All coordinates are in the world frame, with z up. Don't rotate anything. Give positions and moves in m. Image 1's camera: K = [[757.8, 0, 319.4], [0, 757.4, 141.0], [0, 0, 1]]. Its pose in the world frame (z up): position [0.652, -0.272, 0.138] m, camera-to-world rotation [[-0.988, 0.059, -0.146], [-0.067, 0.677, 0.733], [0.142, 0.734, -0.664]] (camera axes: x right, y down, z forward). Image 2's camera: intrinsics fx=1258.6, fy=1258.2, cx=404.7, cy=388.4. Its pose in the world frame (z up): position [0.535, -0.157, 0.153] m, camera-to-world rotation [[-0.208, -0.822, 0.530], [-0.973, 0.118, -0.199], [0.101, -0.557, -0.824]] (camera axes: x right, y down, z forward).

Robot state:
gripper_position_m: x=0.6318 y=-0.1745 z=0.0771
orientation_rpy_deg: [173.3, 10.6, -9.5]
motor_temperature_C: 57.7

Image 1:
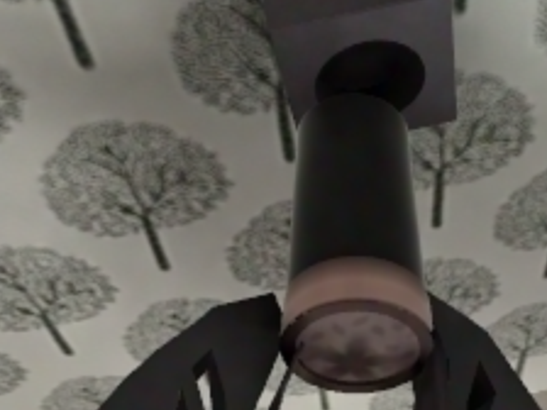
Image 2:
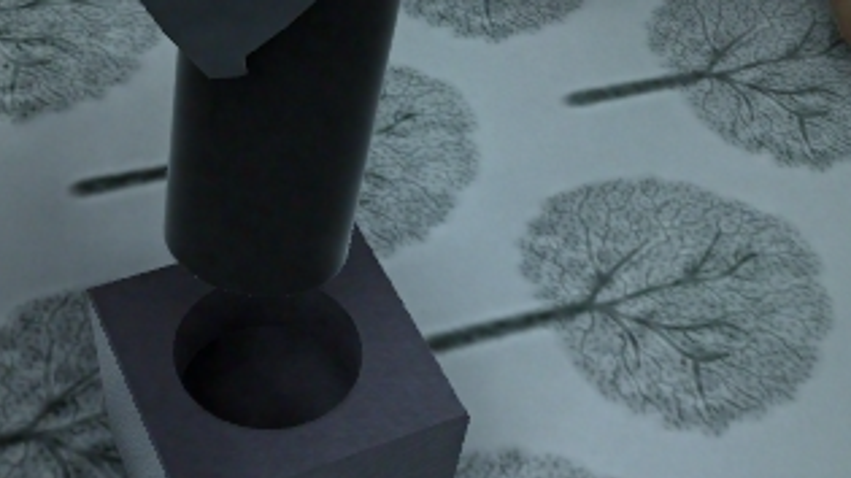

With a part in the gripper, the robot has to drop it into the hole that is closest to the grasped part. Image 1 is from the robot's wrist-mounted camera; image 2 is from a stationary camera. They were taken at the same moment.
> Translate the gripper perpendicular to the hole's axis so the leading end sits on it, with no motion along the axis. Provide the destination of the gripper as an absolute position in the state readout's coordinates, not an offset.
x=0.6260 y=-0.1751 z=0.0771
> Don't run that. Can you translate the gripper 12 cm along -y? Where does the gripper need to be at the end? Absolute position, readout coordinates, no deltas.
x=0.6318 y=-0.2945 z=0.0771
